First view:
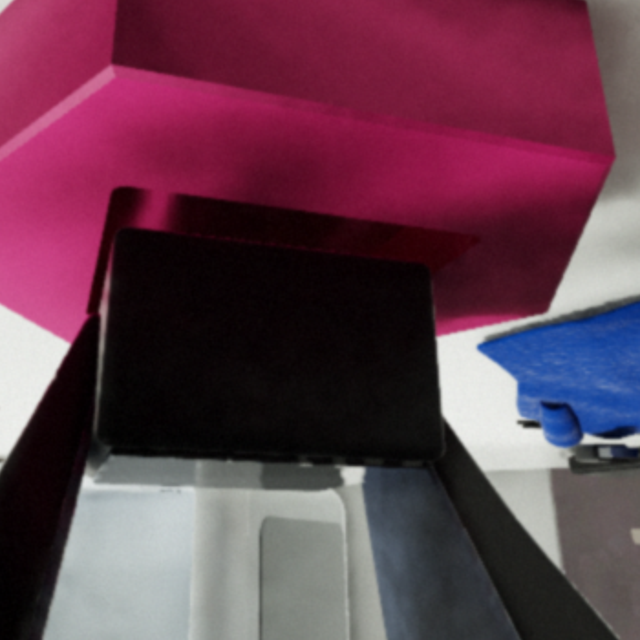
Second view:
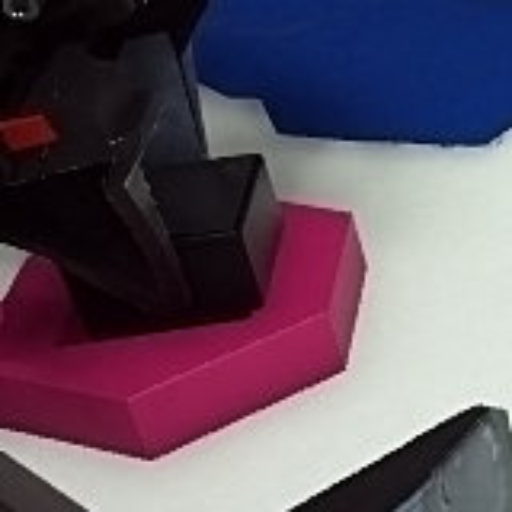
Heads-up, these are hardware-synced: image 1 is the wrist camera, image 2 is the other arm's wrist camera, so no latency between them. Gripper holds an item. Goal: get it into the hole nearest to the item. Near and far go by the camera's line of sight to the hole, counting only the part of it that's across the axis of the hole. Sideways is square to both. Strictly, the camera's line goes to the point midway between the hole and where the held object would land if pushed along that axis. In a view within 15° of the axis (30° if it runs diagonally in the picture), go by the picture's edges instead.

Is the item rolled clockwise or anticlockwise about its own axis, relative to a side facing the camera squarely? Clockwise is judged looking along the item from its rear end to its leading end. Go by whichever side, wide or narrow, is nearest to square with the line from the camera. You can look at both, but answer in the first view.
Clockwise
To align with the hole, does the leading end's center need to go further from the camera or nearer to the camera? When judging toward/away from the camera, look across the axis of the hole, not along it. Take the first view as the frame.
Nearer
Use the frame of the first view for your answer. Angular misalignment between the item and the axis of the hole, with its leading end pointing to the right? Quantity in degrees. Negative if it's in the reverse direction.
0
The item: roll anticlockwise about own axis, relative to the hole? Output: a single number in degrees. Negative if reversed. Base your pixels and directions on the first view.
+1
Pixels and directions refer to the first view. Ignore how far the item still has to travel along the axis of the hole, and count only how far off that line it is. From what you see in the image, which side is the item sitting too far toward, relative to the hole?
The left
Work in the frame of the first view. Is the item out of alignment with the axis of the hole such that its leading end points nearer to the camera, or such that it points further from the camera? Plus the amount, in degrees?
0°
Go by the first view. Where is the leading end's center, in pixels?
[242, 296]
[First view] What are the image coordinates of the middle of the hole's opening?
[256, 282]
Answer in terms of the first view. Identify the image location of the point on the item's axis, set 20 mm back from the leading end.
[240, 409]
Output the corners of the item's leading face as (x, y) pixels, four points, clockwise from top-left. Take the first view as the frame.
[116, 220], [435, 259], [322, 344], [96, 324]
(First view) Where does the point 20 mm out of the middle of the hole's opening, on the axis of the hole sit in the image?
[255, 399]
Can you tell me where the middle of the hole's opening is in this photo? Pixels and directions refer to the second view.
[172, 283]
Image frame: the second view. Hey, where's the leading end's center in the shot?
[191, 280]
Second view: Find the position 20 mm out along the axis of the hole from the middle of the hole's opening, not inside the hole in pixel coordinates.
[153, 231]
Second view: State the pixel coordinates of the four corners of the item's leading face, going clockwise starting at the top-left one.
[122, 250], [286, 226], [264, 311], [85, 339]
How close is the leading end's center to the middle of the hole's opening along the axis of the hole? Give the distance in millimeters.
1 mm
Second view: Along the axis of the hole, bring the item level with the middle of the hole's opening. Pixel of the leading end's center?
[192, 281]
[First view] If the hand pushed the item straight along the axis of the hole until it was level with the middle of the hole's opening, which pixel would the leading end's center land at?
[242, 293]
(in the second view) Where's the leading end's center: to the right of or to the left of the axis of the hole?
Right
